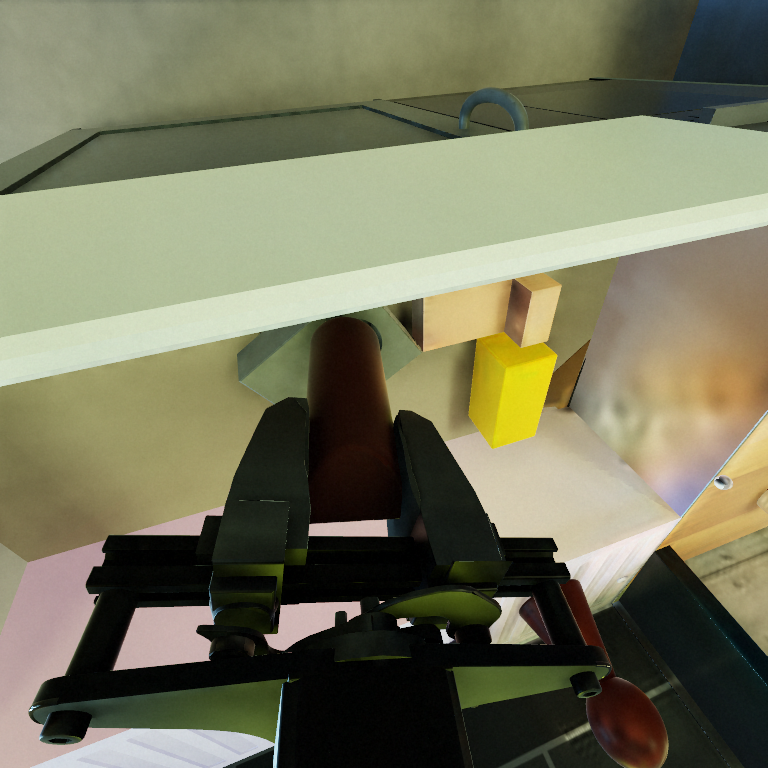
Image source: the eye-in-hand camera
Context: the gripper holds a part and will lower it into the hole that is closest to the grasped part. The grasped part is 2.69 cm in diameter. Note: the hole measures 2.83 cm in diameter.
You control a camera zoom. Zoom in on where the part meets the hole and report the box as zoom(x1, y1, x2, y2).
zoom(230, 240, 590, 600)
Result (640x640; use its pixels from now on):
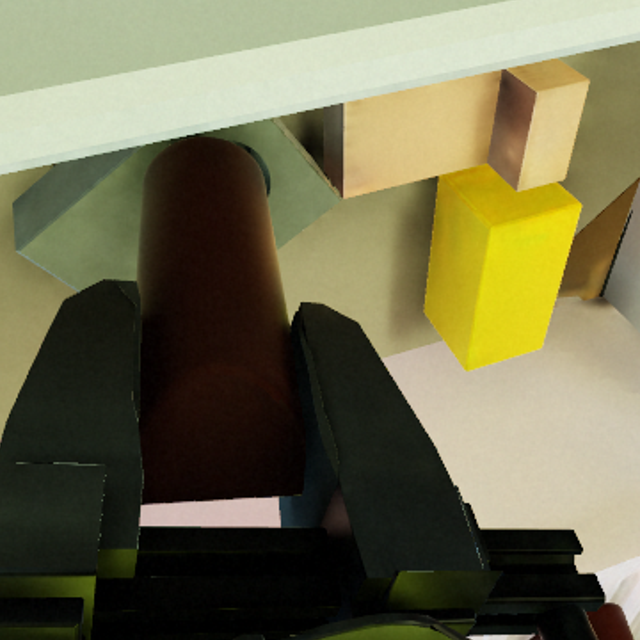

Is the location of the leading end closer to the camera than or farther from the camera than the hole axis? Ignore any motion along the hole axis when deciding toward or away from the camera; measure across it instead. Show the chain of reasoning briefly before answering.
Leading end at [204, 188], hole at [212, 193]
Gap along the axis ≈ 6.0 mm
Pushed straight in, it lands at [197, 174]
Its miss has a component of 23.5 px closer to the camera
Scale that way ≈ 3.58 px/mm
Offset = 23.5 / 3.58 = 6.6 mm
=> closer

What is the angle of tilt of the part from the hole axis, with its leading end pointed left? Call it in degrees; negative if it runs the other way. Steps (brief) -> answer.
Leading end at [204, 188]
50 mm back along its center line: [213, 358]
If it were straight, that would be at [274, 348]
The difference has a component of 59.4 px left
At about 6.01 px/mm, that's 59.4 / 6.01 = 9.9 mm
Its back end leans asin(9.9 / 50) = 11° that way, so its leading end points right
=> -11

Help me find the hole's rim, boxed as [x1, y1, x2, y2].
[152, 139, 270, 242]

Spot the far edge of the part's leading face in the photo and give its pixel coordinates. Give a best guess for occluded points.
[223, 233]

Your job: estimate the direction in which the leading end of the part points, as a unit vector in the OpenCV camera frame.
[-0.11, -0.64, 0.76]

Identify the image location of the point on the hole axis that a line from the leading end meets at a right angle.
[219, 207]
